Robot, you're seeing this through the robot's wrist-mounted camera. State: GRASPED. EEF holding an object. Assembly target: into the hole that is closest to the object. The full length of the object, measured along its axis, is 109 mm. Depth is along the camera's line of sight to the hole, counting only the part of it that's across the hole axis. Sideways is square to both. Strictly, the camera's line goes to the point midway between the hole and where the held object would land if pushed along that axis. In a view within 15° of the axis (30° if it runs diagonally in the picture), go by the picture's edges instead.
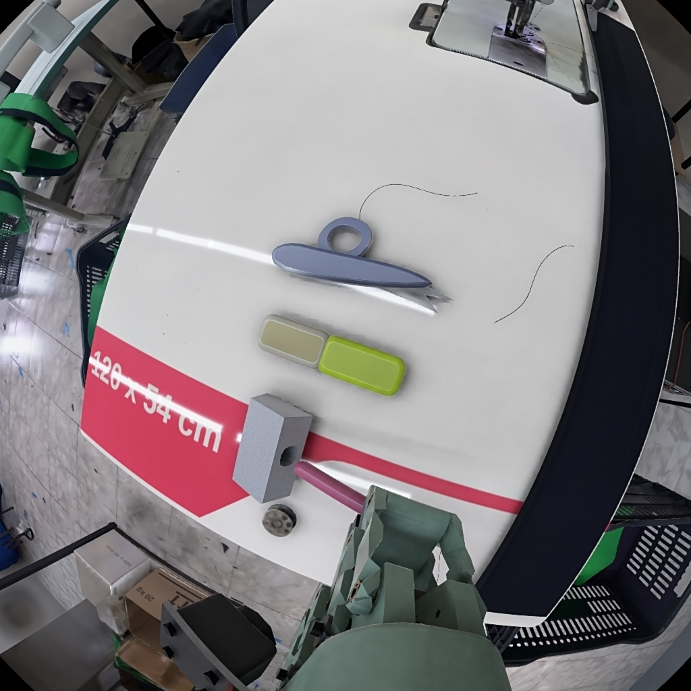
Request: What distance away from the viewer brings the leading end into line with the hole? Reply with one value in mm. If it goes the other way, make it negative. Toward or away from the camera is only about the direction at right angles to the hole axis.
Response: 7.6

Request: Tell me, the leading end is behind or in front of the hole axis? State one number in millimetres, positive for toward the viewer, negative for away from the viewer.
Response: 7.6

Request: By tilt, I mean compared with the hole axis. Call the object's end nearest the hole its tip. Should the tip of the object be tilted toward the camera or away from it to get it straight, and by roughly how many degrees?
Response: Away from the camera, 8.2°

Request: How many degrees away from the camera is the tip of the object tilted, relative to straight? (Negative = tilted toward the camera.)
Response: -8.2°
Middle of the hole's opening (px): (288, 456)
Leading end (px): (296, 464)
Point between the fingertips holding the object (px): (378, 516)
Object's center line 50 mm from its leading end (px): (365, 506)
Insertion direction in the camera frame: [-0.78, -0.25, 0.57]
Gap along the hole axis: 13.4 mm
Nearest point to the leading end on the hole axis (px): (303, 465)
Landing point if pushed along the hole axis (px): (281, 454)
